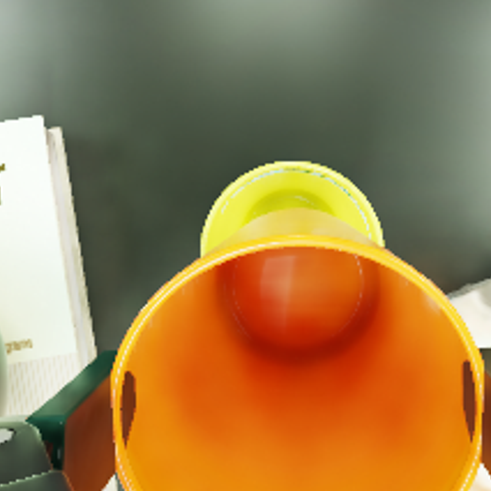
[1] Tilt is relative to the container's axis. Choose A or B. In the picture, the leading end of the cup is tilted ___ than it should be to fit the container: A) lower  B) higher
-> B

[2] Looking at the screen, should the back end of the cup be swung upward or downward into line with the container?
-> upward

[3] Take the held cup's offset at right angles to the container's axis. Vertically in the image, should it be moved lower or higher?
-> Higher

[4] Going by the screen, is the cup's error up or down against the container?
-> The error is down on the screen.

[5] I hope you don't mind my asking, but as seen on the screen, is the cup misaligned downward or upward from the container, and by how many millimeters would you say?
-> Downward, 7.2 mm
